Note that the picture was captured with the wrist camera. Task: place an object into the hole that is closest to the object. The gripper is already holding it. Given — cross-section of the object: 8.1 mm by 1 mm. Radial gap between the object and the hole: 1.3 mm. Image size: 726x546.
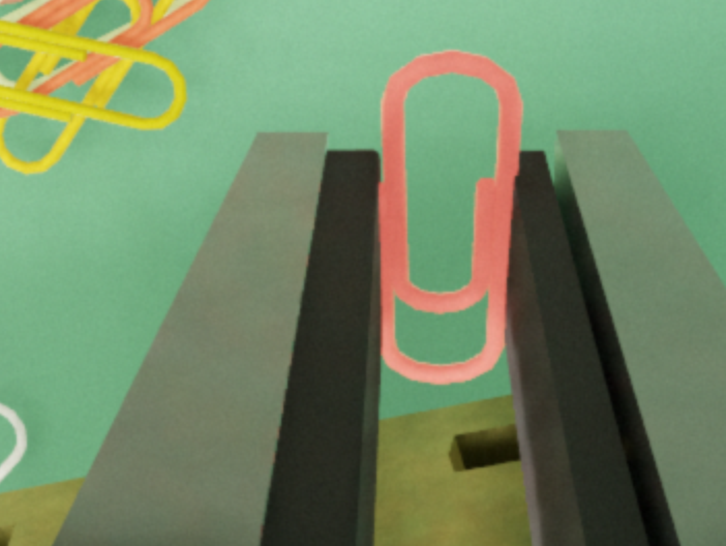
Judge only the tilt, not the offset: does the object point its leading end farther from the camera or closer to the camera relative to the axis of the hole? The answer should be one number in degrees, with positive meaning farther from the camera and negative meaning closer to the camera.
19

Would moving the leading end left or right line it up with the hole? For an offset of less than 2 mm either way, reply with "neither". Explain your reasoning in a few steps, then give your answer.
Leading end at (440, 380), hole at (528, 439)
Gap along the axis ≈ 6.1 mm
Pushed straight in, it lands at (463, 452)
Its miss has a component of 65.5 px left
Scale that way ≈ 15.34 px/mm
Offset = 65.5 / 15.34 = 4.3 mm
So: right

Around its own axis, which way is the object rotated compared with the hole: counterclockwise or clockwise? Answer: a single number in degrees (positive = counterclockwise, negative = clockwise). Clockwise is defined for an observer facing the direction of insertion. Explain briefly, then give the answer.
Across its leading end, its midline runs from (394, 379) to (486, 380)
Matched to the hole, that would run from (393, 381) to (486, 379)
So it's rolled about 2° clockwise
So: -2

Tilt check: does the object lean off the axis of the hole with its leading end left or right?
left

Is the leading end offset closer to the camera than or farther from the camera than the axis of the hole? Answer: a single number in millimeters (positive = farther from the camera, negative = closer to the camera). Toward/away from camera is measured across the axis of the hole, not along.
0.7
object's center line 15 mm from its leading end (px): (441, 222)
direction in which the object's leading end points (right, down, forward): [0.01, 0.70, 0.71]
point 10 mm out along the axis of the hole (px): (492, 316)
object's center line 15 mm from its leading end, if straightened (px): (376, 181)
